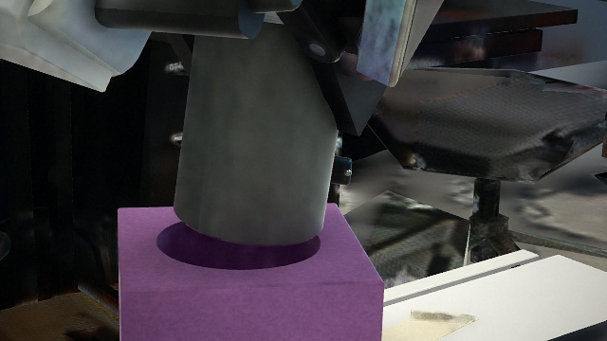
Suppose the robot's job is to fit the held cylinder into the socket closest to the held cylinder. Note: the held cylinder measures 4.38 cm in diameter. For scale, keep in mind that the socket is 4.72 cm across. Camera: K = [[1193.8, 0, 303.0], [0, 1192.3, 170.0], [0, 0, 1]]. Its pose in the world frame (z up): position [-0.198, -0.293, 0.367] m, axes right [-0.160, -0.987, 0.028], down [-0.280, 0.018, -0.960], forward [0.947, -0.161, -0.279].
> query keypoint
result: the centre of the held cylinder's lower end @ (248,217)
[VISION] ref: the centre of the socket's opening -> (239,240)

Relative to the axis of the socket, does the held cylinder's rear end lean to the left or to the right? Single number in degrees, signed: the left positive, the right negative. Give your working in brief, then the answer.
Leading end at (248,217)
50 mm back along its center line: (271,51)
If it were straight, that would be at (250,48)
The difference has a component of 20.4 px to the right
At about 3.59 px/mm, that's 20.4 / 3.59 = 5.7 mm
Its rear end leans asin(5.7 / 50) = 7° that way, so its leading end points to the left
Answer: -7

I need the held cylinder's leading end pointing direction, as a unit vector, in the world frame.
[0.06, 0.11, -0.99]

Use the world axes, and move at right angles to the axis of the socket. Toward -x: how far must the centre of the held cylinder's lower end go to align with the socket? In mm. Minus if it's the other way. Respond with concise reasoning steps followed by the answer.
Move to the right ≈ -2.5 mm, along [-0.12, -0.99, 0.00]
Move further from the camera ≈ -5.2 mm, along [0.99, -0.12, 0.00]
x: -2.5 × -0.12 + -5.2 × 0.99 = -4.8 mm
Answer: +4.8

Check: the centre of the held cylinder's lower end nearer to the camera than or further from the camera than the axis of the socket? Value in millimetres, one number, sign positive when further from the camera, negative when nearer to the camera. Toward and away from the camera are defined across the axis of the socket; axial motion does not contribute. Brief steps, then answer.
Leading end at (248,217), socket at (239,240)
Gap along the axis ≈ 5.1 mm
Pushed straight in, it lands at (247,234)
Its miss has a component of 6.0 px further from the camera
Scale that way ≈ 1.15 px/mm
Offset = 6.0 / 1.15 = 5.2 mm
Answer: +5.2

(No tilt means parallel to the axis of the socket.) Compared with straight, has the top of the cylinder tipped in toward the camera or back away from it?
It has tipped 3 degrees in toward the camera.

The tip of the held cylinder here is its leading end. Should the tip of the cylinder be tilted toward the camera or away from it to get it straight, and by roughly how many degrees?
Toward the camera, 3°

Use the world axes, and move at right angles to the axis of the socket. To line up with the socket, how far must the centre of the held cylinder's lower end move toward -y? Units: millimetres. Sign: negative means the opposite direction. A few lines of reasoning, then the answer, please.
Move to the right ≈ -2.5 mm, along [-0.12, -0.99, 0.00]
Move further from the camera ≈ -5.2 mm, along [0.99, -0.12, 0.00]
y: -2.5 × -0.99 + -5.2 × -0.12 = 3.1 mm
Answer: -3.1
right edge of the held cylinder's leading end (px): (322,226)
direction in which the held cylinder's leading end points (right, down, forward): [-0.14, 0.94, 0.31]
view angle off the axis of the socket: 70°
